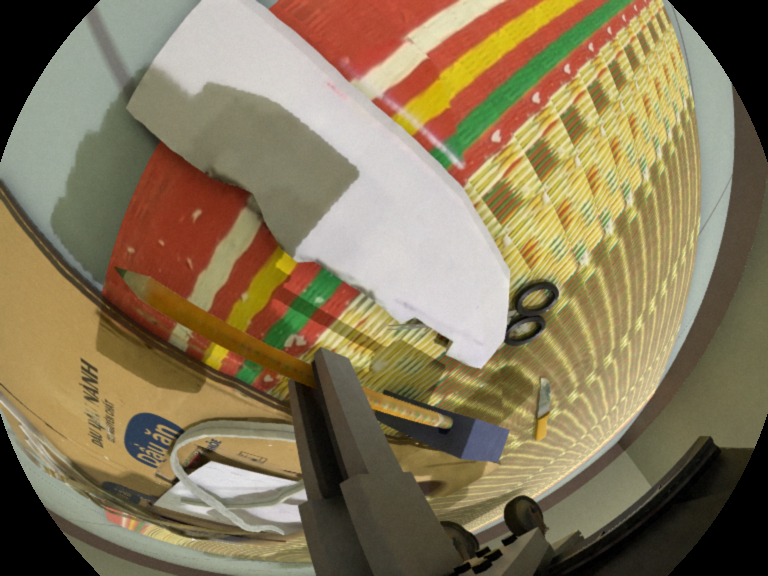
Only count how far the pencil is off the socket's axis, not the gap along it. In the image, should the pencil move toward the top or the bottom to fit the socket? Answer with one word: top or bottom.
bottom

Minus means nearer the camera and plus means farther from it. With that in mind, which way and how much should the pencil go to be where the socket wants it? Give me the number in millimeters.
+3.5 mm

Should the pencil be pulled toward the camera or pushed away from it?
pushed

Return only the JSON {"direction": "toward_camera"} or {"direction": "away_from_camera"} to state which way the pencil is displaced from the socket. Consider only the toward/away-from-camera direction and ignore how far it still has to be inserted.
{"direction": "toward_camera"}
